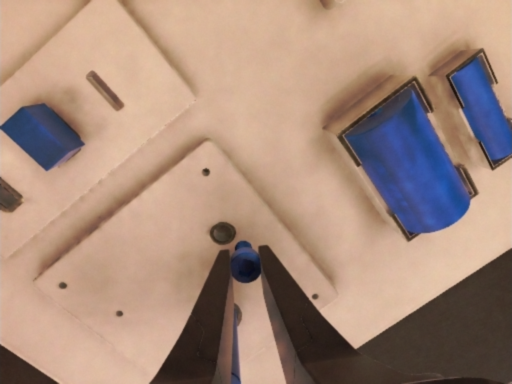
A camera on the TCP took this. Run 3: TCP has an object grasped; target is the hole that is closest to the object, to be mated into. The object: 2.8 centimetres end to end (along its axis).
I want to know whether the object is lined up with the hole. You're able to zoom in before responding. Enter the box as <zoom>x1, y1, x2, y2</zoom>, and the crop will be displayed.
<zoom>200, 190, 310, 300</zoom>
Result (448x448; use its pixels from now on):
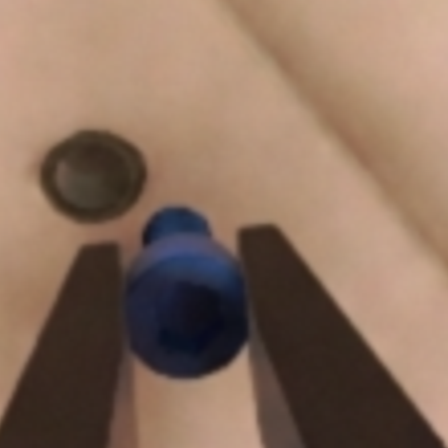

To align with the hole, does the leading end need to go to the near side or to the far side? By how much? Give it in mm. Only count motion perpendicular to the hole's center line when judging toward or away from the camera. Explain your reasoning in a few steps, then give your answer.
Leading end at [176, 238], hole at [93, 178]
Gap along the axis ≈ 3.4 mm
Pushed straight in, it lands at [175, 224]
Its miss has a component of 52.9 px to the far side
Scale that way ≈ 7.45 px/mm
Offset = 52.9 / 7.45 = 7.1 mm
Final answer: near side, 7.1 mm

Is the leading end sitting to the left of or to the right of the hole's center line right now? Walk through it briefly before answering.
Leading end at [176, 238], hole at [93, 178]
Gap along the axis ≈ 3.4 mm
Pushed straight in, it lands at [175, 224]
Its miss has a component of 78.1 px right
Scale that way ≈ 8.38 px/mm
Offset = 78.1 / 8.38 = 9.3 mm
Final answer: right

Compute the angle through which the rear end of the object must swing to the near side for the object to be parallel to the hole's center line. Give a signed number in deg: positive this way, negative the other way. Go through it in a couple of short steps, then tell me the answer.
If it were straight, the object would be seen about 30° from end-on
It's seen about 16° from end-on
Its rear end leans 30 - 16 = 14° to the near side, so its leading end points to the far side
Final answer: -14

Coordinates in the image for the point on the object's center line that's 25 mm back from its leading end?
[187, 306]

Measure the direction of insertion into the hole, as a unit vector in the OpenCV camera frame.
[-0.10, -0.33, 0.94]

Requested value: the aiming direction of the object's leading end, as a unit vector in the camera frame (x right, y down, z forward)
[-0.08, -0.10, 0.99]

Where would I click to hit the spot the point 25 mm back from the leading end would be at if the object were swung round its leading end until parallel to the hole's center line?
[193, 362]

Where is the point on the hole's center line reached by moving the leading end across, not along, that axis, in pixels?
[93, 191]
